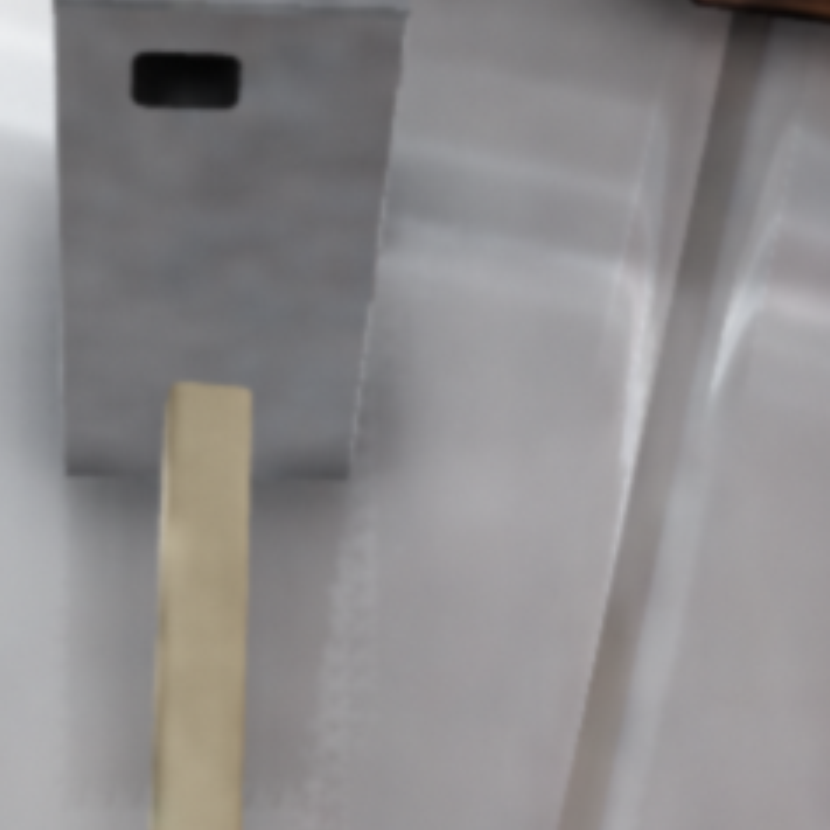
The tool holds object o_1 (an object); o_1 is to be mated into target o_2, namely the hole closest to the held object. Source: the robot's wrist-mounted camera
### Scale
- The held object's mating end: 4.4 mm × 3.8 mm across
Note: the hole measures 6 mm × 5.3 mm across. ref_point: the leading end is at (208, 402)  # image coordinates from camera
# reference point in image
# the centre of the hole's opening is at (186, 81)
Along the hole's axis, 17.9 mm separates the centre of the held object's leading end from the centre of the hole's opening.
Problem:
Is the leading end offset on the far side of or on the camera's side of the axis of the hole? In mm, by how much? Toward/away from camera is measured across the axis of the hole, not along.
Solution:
Far side, 4 mm
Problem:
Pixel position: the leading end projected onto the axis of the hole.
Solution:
(184, 361)
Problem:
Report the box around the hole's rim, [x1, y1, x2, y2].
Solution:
[131, 51, 242, 110]
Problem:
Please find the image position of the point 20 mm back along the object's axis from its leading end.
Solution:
(197, 736)
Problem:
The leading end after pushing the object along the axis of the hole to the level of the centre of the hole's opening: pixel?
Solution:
(208, 126)
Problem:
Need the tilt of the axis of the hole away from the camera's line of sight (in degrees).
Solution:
55 deg
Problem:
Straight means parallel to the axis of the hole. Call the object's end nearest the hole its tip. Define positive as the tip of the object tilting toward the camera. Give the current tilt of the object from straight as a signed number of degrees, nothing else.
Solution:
-2
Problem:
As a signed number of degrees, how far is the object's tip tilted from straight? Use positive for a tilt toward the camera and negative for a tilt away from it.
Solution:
-2°
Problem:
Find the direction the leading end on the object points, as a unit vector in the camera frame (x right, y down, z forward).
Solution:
[-0.04, -0.87, 0.49]
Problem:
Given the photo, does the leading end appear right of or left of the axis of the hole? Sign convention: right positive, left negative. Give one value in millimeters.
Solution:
1
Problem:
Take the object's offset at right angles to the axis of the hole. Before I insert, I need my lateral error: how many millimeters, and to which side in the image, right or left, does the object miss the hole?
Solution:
1 mm, right
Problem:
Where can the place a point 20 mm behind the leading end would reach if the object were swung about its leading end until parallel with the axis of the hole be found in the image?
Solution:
(207, 741)
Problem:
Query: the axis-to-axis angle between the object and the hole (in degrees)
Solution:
2 deg
